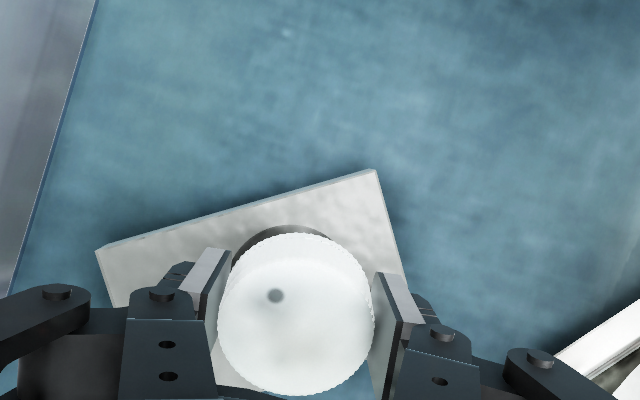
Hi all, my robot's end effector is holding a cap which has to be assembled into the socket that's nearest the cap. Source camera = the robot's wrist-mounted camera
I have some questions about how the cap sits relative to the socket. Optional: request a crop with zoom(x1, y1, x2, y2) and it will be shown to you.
zoom(170, 150, 420, 400)
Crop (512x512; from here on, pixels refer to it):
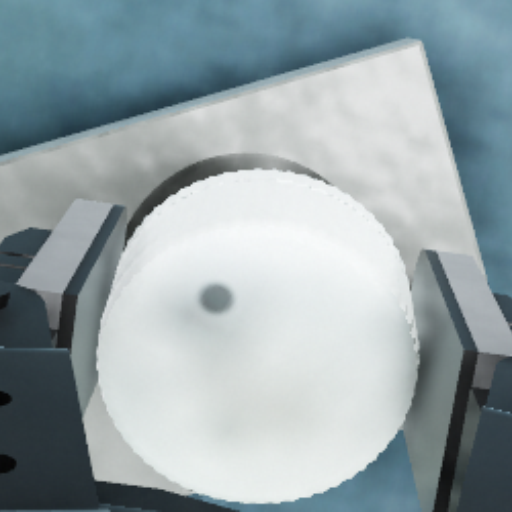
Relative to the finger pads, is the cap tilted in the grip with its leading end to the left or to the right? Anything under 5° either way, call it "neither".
neither
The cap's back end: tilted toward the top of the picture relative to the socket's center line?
no
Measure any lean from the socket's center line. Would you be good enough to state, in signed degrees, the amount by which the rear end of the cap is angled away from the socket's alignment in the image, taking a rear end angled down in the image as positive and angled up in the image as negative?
+13.6°
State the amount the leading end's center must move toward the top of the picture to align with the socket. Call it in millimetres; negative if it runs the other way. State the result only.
-2.7
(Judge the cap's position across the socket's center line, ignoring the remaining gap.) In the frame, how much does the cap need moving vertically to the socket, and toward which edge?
2.7 mm, toward the bottom edge
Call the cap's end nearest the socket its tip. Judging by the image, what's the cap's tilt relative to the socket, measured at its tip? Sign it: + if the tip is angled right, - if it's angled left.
3.5°
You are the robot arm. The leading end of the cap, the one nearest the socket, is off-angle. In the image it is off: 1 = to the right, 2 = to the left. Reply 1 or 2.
1
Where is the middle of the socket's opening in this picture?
(245, 283)
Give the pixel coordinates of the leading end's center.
(261, 303)
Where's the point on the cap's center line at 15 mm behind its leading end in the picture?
(258, 361)
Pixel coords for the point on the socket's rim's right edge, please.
(376, 280)
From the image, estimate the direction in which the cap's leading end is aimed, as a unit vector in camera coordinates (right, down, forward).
[-0.01, -0.32, 0.95]
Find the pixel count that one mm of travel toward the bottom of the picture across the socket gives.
6.2
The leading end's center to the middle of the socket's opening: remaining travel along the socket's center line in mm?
Unclear from nearly end-on: roughly 7 to 27 mm. A side view would settle it.
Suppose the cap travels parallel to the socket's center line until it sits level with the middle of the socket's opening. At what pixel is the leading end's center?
(257, 265)
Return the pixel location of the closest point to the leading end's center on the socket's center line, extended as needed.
(248, 323)
